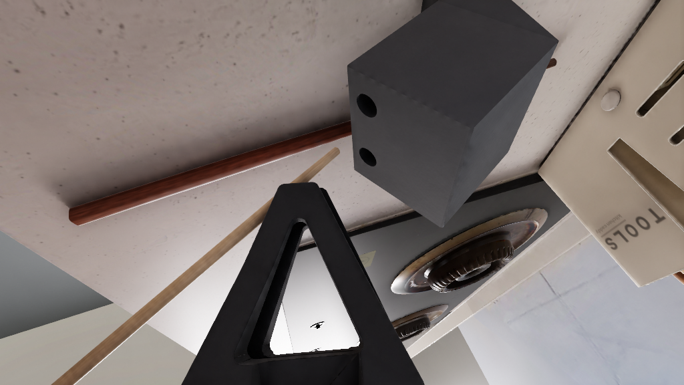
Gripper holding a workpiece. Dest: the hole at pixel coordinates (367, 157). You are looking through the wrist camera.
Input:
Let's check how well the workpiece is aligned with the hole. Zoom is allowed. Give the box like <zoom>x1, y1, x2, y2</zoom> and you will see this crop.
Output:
<zoom>280, 70, 400, 190</zoom>
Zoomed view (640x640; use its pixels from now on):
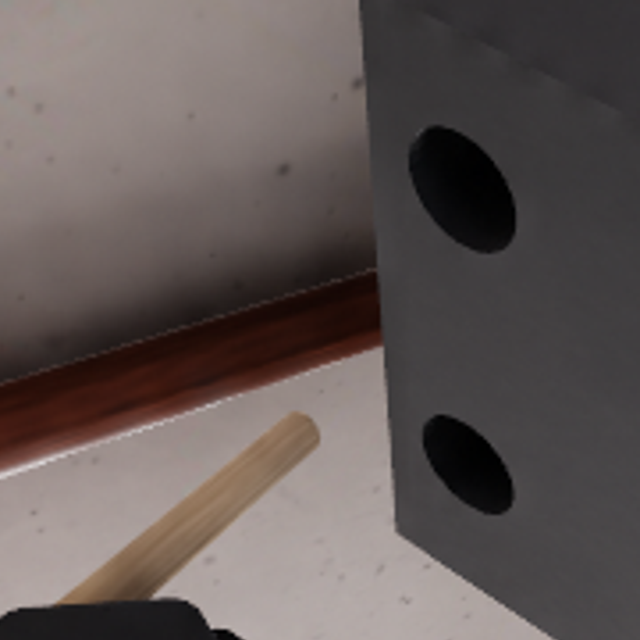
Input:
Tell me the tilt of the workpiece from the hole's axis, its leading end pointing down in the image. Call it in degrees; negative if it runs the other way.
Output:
0
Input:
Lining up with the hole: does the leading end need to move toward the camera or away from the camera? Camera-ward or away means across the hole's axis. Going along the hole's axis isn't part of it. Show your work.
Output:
Leading end at (310, 424), hole at (467, 465)
Gap along the axis ≈ 4.6 mm
Pushed straight in, it lands at (351, 389)
Its miss has a component of 40.0 px away from the camera
Scale that way ≈ 6.48 px/mm
Offset = 40.0 / 6.48 = 6.2 mm
So: toward
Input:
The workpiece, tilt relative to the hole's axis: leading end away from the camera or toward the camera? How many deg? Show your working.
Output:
If it were straight, the workpiece would be seen about 63° from end-on
It's seen about 71° from end-on
Its rear end leans 71 - 63 = 8° away from the camera, so its leading end points toward the camera
So: toward, 8°
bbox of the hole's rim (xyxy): [422, 415, 513, 514]
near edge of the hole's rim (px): (492, 446)
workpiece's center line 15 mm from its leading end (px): (163, 550)
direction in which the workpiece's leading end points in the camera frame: [0.72, -0.65, 0.25]
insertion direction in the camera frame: [0.68, -0.62, 0.39]
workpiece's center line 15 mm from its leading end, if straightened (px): (168, 543)
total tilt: 8°
